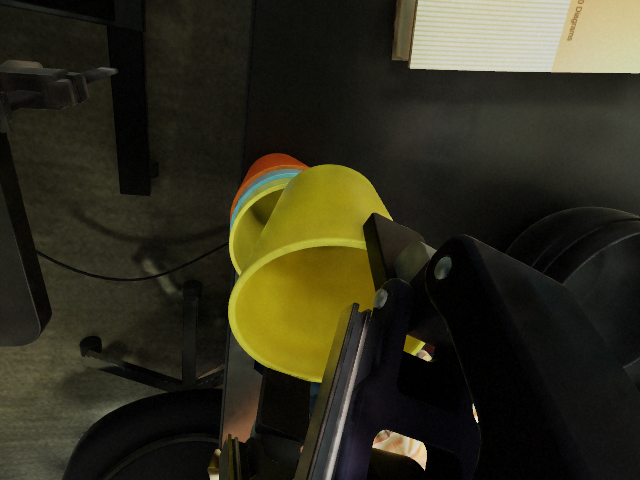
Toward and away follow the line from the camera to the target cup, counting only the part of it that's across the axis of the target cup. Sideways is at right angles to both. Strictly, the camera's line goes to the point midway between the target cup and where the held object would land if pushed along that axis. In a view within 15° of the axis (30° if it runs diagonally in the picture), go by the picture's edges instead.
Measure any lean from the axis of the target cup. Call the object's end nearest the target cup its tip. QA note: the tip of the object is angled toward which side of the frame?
Right
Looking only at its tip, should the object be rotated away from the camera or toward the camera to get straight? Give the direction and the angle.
Away from the camera, 5°
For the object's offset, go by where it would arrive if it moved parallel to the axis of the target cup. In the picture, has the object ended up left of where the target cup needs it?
No
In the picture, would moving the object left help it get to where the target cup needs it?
Yes
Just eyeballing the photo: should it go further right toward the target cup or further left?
It should go further left.
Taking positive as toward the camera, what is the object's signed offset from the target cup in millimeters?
+18.0 mm
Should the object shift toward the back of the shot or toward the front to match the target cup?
Toward the back
